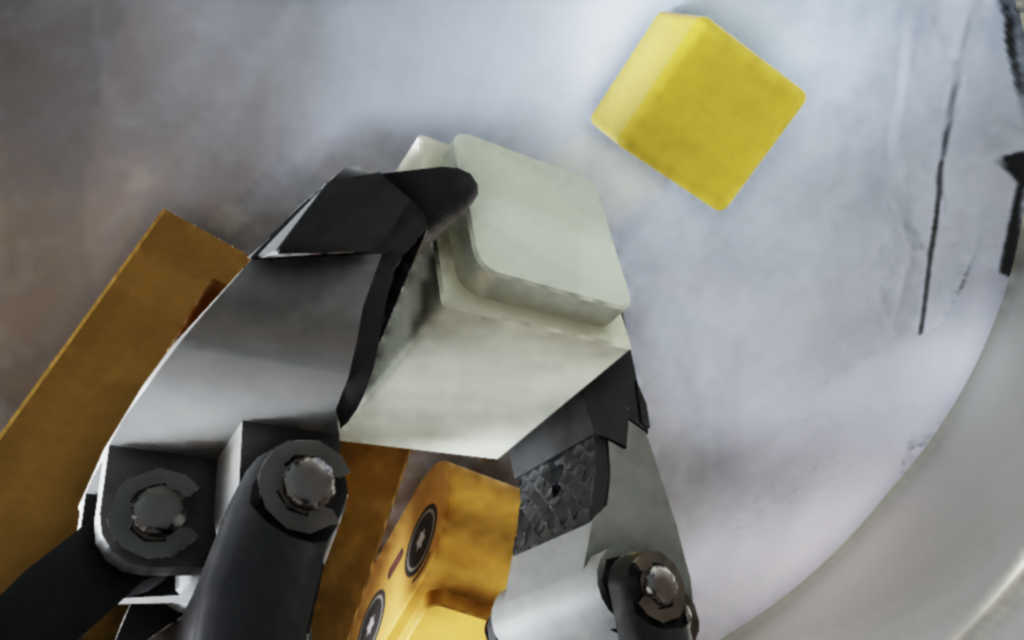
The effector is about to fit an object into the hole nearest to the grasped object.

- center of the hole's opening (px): (258, 392)
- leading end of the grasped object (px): (410, 370)
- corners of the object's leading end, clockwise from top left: (323, 280), (474, 315), (499, 460), (328, 440)
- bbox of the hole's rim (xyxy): [116, 277, 370, 517]
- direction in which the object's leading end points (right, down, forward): [-0.53, 0.55, 0.64]
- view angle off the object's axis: 42°
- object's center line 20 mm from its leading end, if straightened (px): (469, 319)
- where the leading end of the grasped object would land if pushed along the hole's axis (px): (366, 408)
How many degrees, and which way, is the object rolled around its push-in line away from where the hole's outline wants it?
20° counterclockwise.
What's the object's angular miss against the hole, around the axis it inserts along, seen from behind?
20 degrees counterclockwise
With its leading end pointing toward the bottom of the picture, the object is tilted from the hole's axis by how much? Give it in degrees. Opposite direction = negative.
8
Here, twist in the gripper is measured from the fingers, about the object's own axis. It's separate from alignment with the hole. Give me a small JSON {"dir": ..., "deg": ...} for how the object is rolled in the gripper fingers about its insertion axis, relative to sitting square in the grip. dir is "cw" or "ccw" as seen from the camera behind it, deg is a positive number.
{"dir": "ccw", "deg": 9}
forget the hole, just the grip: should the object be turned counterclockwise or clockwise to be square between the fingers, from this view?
clockwise
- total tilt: 8°
